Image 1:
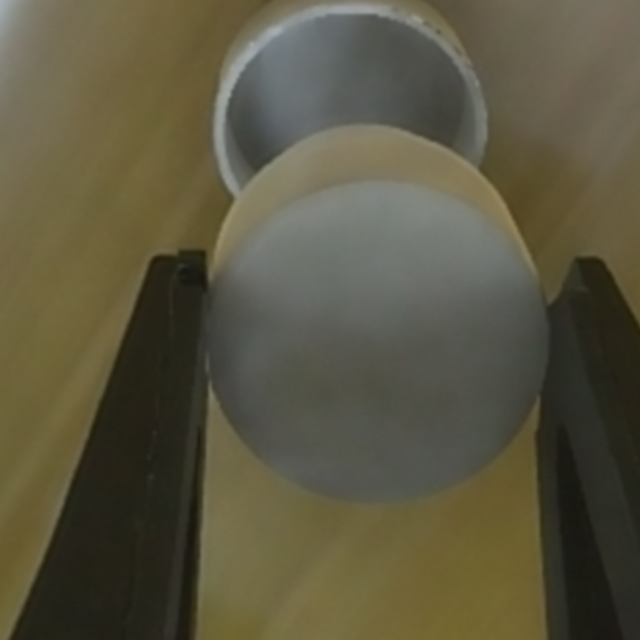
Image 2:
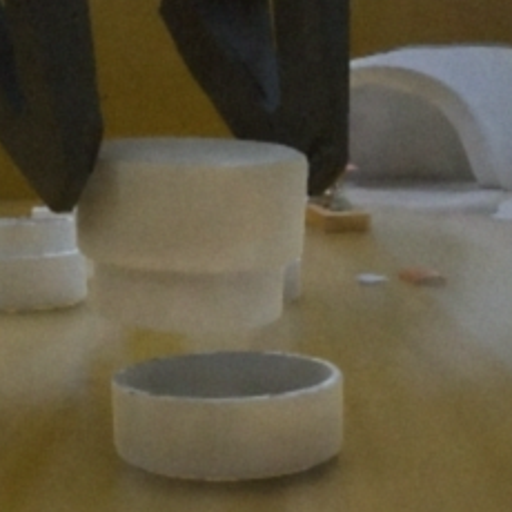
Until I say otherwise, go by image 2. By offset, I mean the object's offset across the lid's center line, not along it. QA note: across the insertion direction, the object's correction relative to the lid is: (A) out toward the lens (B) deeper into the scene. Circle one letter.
A
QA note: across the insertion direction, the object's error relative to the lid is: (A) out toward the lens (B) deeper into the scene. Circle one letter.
B
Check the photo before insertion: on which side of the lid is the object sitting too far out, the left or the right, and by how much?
The left, 5.5 mm
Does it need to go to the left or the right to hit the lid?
right
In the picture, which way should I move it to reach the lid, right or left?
right
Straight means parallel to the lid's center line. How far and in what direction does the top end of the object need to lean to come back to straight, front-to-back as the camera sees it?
6° away from the camera
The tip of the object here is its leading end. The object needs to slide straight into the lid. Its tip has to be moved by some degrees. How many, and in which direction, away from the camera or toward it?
6 degrees, toward the camera.
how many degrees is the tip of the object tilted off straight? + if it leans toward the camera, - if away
-6°
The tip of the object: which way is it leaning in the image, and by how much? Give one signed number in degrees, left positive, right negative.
4°
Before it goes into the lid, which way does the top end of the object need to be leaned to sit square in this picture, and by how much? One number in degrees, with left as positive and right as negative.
4°
